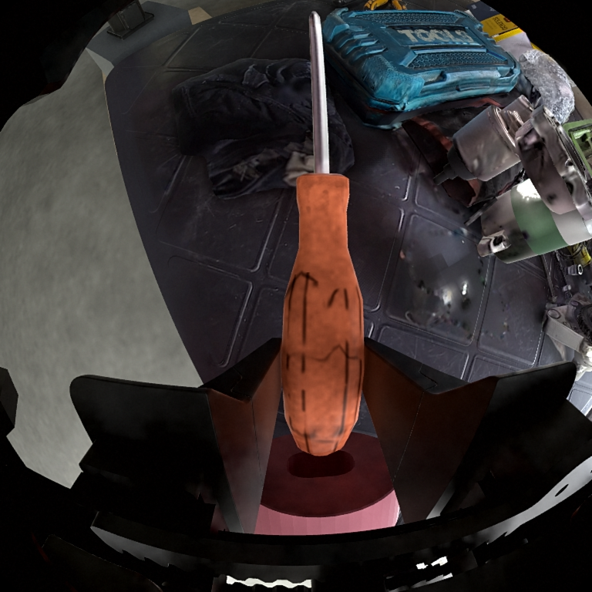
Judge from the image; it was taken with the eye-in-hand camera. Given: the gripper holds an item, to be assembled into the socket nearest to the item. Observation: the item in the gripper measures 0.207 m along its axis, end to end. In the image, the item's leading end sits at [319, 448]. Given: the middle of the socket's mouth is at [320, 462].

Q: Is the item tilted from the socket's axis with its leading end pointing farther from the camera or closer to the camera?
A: Farther
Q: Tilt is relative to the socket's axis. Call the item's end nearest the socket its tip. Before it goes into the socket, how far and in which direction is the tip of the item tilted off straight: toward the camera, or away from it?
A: 8° away from the camera
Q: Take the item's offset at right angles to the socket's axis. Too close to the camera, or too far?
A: Too close.
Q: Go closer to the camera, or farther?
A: Farther.
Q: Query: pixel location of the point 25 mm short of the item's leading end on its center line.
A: [321, 398]
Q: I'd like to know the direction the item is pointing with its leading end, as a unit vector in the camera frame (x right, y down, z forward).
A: [0.01, 1.00, 0.10]
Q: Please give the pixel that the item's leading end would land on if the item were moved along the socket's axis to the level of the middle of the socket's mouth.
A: [320, 472]
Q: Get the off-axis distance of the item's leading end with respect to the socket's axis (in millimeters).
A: 8.5
